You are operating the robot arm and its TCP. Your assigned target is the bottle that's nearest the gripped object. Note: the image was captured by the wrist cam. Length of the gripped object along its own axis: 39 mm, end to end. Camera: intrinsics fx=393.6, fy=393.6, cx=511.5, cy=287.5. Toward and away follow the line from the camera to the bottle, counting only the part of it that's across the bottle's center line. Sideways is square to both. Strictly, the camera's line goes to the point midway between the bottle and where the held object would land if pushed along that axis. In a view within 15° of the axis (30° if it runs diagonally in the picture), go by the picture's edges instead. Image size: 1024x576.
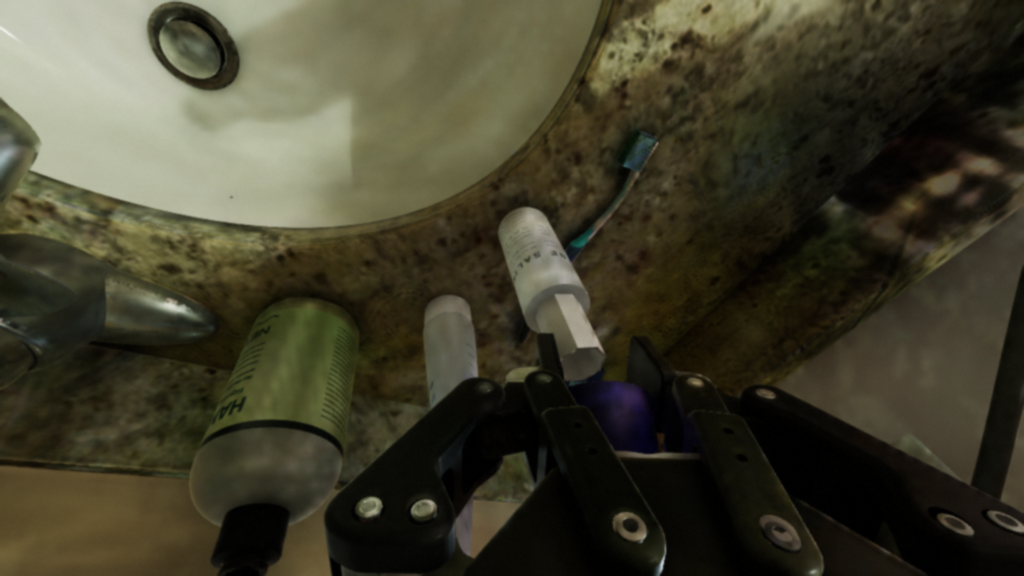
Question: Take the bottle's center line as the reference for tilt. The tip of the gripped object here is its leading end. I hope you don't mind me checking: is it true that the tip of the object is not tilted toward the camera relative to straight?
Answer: No
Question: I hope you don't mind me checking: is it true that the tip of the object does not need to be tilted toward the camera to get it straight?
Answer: Yes
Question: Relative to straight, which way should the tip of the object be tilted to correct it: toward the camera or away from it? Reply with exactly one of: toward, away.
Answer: away
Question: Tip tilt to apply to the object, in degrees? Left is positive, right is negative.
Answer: +17°
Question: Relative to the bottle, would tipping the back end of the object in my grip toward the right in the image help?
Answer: Yes
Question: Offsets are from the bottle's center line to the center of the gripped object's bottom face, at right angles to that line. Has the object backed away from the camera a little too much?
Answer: No
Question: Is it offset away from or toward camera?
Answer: Toward
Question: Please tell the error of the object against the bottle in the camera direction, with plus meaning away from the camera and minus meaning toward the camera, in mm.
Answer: -12.4 mm
